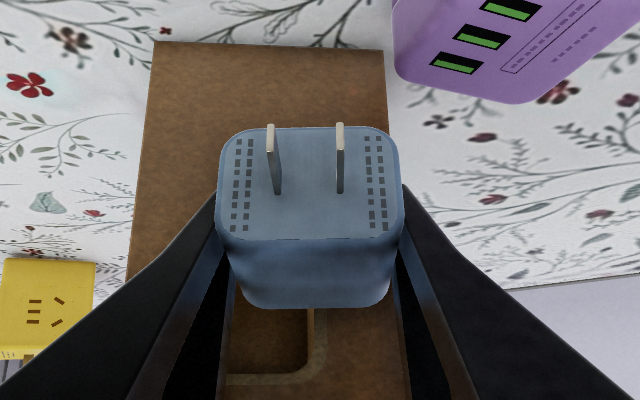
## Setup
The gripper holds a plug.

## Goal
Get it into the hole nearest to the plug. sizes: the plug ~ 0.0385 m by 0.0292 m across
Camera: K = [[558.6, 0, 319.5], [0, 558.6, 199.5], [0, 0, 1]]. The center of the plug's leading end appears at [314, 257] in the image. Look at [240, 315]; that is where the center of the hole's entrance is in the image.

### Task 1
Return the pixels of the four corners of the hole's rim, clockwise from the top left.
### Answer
[170, 260], [313, 262], [314, 373], [160, 374]

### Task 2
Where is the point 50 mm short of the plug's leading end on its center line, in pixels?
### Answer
[306, 151]

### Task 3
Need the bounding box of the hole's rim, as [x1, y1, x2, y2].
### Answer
[160, 260, 314, 374]

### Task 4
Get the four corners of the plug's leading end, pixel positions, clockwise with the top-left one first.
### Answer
[246, 211], [383, 208], [390, 308], [240, 311]

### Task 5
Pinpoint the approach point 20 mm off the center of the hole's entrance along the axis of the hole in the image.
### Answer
[236, 298]

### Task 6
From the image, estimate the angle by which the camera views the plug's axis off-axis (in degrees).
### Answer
24°

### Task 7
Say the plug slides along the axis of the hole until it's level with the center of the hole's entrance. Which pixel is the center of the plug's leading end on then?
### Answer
[312, 265]

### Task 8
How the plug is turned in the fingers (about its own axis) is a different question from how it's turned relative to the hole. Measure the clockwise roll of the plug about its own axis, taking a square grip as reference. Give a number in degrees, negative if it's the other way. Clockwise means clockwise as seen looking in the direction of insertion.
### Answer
0

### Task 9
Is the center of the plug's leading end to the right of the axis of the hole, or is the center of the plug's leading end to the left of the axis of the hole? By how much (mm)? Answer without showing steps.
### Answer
Right, 19 mm

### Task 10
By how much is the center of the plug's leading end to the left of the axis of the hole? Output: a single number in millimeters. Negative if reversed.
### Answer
-19

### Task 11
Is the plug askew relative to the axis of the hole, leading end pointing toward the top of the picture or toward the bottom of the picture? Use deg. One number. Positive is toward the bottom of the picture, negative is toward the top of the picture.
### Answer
6

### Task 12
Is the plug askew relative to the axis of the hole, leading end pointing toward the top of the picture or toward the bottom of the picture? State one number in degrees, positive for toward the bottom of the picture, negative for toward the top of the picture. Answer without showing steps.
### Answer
6

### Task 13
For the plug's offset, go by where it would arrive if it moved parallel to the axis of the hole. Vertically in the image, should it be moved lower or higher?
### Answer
Lower

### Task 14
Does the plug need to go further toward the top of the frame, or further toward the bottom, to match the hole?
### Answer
Further toward the bottom

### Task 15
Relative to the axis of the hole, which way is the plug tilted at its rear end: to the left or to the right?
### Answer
Left

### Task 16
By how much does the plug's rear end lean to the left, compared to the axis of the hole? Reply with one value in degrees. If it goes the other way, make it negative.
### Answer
6
